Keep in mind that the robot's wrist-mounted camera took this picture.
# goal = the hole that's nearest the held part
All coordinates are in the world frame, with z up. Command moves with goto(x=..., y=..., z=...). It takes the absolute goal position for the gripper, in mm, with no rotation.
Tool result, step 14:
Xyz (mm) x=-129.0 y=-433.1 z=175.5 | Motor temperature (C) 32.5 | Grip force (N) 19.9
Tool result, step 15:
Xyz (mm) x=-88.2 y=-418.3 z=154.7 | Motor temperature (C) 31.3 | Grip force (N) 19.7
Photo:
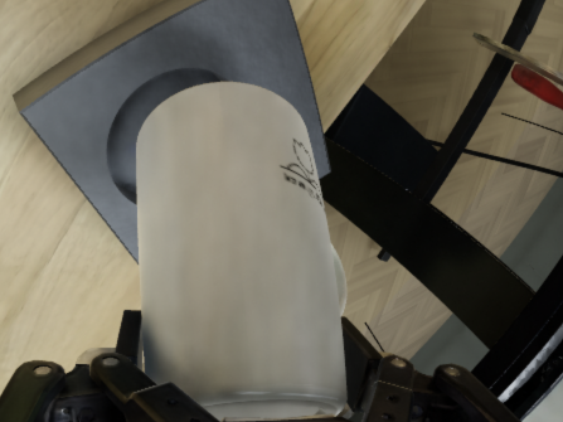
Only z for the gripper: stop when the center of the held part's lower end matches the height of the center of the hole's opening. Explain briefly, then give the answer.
Now at x=-88.2 y=-418.3 z=154.7
Move by x=0.0 y=0.0 z=-33.4
x: -88.2 + 0.0 = -88.2
y: -418.3 + 0.0 = -418.3
z: 154.7 - 33.4 = 121.3
=> goto(x=-88.2, y=-418.3, z=121.3)
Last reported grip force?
19.7 N
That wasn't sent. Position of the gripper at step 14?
x=-129.0 y=-433.1 z=175.5
